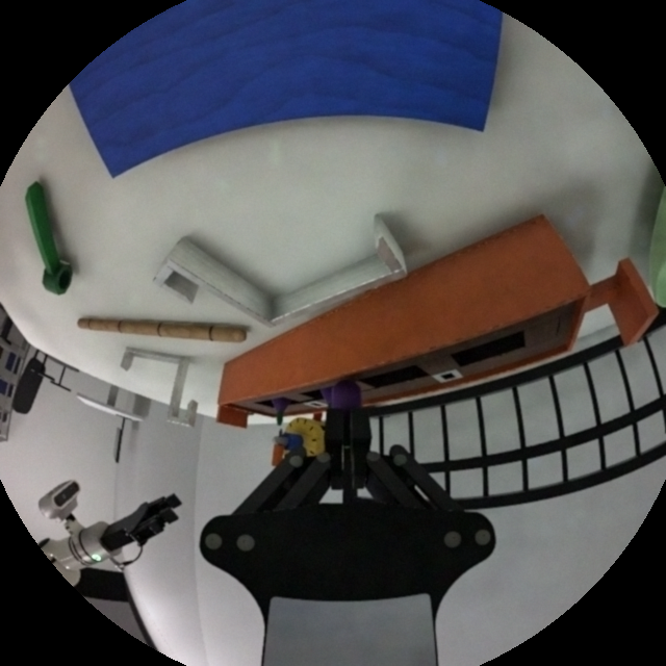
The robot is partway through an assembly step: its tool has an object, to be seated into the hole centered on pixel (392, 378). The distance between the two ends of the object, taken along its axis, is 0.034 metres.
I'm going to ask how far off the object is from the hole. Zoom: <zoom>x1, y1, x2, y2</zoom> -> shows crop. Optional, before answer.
<zoom>160, 240, 470, 550</zoom>
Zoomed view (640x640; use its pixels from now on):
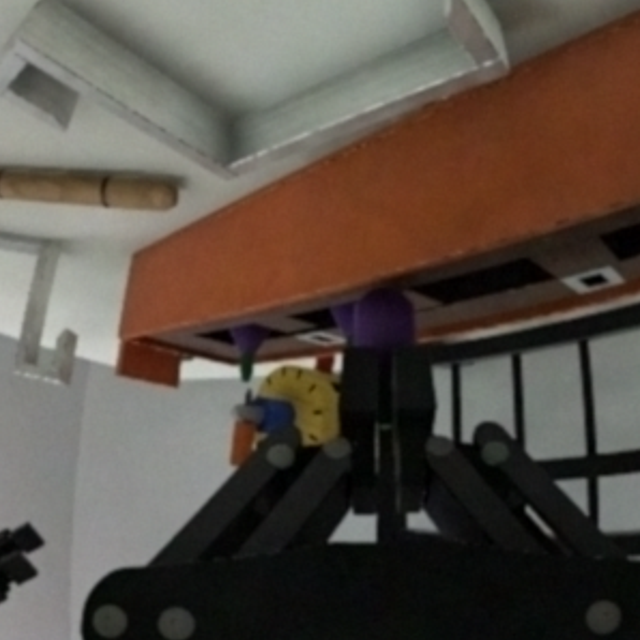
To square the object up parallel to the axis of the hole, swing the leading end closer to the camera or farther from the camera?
closer
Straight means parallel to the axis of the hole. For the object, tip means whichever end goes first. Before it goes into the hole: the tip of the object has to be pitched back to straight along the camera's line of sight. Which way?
Toward the lens
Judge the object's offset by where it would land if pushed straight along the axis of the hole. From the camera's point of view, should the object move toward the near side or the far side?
Toward the far side.
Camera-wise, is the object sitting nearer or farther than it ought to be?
nearer
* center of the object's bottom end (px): [384, 297]
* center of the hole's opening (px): [480, 285]
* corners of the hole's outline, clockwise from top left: [399, 289], [526, 256], [559, 279], [444, 307]
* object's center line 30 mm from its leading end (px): [385, 410]
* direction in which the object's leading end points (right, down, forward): [0.02, -0.76, 0.65]
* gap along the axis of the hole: 3.5 mm
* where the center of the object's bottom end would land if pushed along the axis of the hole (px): [384, 284]
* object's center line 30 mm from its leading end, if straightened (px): [382, 415]
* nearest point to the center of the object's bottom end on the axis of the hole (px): [480, 298]
